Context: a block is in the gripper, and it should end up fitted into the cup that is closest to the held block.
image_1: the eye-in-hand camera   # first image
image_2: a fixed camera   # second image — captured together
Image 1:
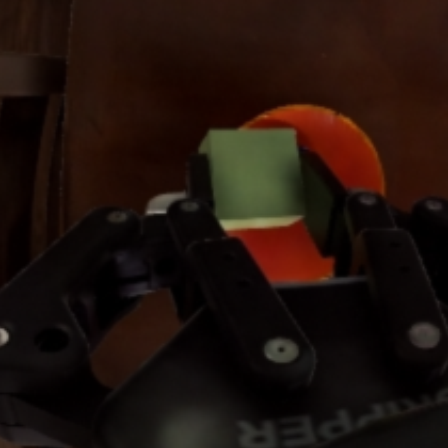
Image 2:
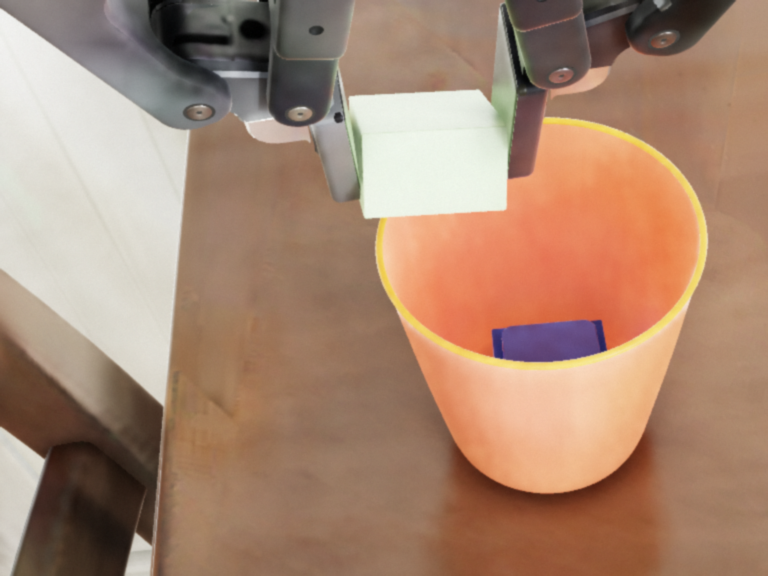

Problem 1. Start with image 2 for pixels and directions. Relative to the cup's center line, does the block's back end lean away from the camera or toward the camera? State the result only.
away

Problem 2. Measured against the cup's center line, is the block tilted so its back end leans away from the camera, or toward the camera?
away

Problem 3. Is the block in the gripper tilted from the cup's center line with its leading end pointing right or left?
left

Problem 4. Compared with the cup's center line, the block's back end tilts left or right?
right

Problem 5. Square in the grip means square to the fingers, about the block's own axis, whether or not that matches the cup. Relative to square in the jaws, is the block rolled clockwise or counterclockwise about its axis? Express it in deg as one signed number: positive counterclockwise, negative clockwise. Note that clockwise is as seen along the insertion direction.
4

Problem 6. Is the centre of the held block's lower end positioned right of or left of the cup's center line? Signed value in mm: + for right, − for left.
-24.8

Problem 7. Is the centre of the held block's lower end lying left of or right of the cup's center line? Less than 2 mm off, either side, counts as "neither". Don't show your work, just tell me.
left

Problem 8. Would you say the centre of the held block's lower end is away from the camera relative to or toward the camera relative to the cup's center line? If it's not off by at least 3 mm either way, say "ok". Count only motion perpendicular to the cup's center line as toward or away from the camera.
away

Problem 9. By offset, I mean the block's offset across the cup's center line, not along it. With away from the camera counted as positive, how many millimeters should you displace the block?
-5.8 mm
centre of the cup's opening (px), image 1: (298, 199)
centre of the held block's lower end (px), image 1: (243, 187)
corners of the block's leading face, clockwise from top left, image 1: (198, 147), (277, 146), (287, 225), (205, 231)
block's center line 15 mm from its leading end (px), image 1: (255, 175)
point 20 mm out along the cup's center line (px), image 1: (310, 211)
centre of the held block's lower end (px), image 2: (425, 190)
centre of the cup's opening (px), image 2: (537, 231)
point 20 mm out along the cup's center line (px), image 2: (534, 173)
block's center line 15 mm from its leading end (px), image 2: (424, 127)
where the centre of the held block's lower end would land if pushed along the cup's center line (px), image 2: (431, 225)
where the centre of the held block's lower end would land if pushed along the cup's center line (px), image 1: (239, 180)
